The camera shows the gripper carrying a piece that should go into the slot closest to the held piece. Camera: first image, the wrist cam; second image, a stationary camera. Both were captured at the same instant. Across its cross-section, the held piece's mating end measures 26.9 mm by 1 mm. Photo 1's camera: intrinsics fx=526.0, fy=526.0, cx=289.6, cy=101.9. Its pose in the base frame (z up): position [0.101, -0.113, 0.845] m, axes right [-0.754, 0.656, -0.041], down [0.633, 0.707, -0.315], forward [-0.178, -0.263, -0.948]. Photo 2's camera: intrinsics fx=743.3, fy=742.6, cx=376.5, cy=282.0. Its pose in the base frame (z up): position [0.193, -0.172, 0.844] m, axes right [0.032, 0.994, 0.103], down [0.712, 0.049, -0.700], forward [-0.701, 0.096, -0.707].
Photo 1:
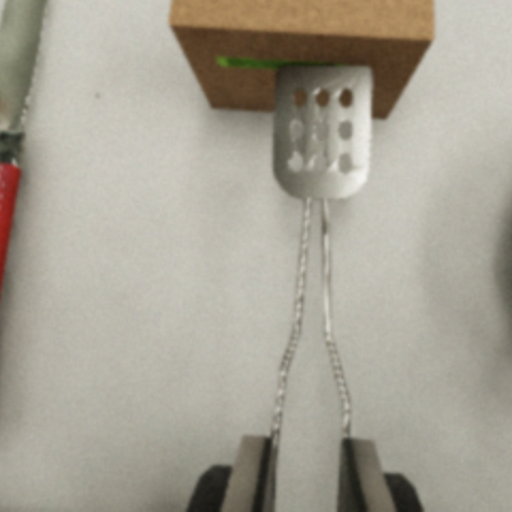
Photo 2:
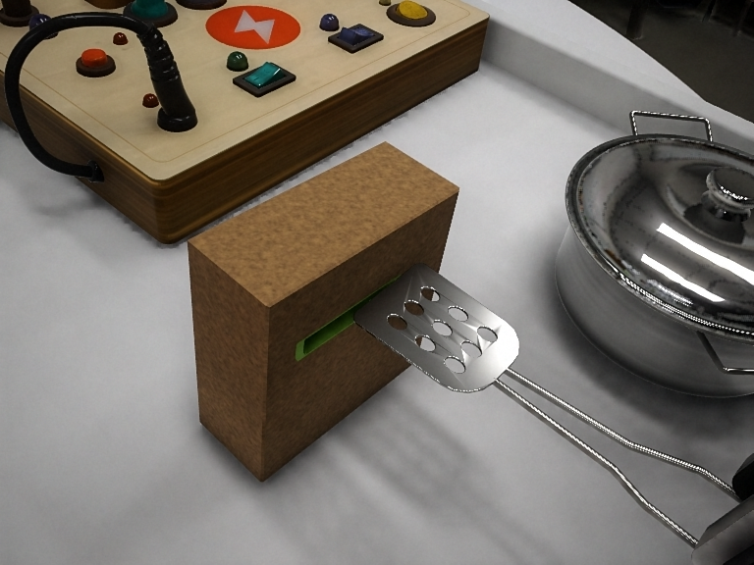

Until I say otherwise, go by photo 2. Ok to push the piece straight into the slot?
No. Roll the piece 6.7° clockwise, as seen from its rear end. Move the piece 11 mm down in the image and 5 mm towards the camera. Then guide it straight in.
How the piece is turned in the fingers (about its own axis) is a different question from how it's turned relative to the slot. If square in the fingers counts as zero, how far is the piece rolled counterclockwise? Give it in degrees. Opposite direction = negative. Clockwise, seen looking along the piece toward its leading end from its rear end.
5.7
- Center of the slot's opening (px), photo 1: [282, 65]
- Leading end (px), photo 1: [324, 65]
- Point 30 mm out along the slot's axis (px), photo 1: [273, 169]
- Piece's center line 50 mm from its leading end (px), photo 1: [315, 251]
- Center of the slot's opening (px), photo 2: [350, 316]
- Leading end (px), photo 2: [385, 288]
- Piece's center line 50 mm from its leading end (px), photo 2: [549, 405]
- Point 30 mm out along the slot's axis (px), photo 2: [443, 388]
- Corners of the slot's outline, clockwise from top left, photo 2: [304, 339], [395, 278], [392, 295], [302, 356]
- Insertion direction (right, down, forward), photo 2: [-0.73, -0.54, 0.43]
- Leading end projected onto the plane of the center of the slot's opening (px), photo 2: [384, 287]
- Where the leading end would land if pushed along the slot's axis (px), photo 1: [324, 64]
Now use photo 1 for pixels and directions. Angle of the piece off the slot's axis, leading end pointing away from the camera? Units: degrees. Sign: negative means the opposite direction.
0.7
